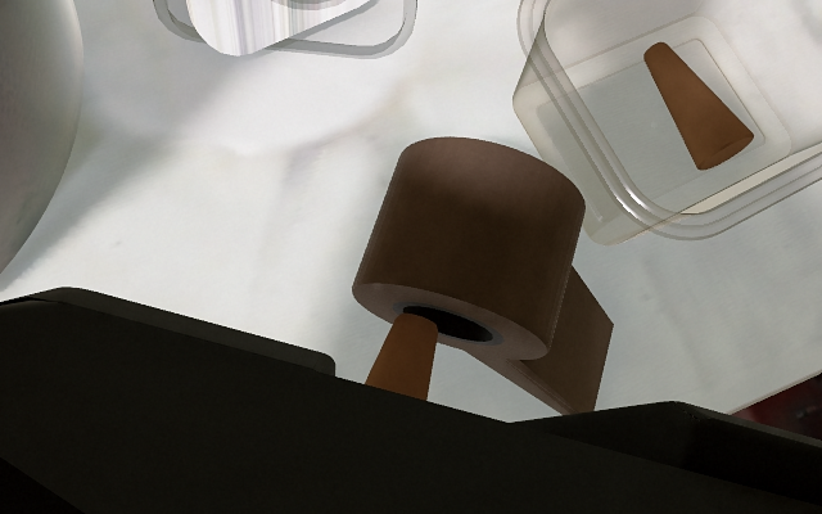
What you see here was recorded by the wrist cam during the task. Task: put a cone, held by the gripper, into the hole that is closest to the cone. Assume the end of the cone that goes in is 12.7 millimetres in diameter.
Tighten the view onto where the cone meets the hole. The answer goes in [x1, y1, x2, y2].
[280, 190, 510, 420]
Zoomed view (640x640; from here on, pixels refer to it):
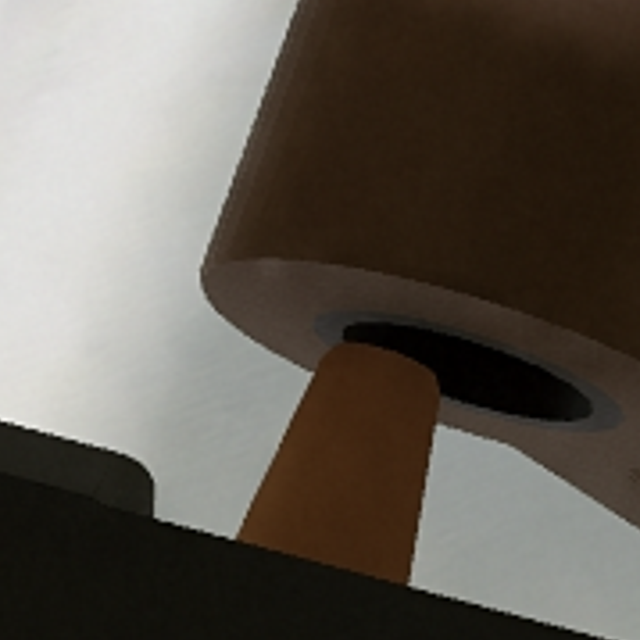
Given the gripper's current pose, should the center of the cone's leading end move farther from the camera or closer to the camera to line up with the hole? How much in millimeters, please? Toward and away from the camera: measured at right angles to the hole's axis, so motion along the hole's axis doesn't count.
Farther, 5.2 mm
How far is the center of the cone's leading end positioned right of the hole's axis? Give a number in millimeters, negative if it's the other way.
-5.1
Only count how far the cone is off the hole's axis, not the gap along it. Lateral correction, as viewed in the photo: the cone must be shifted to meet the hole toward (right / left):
Right
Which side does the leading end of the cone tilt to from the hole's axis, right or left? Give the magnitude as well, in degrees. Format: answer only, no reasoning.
Left, 1°
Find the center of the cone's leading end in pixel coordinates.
(386, 359)
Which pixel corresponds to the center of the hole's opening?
(466, 373)
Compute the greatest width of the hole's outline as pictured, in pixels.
263 px
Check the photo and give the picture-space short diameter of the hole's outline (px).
61 px
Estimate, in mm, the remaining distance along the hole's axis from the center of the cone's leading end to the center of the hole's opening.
1.9 mm
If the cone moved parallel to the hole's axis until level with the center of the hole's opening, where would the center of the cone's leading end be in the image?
(395, 330)
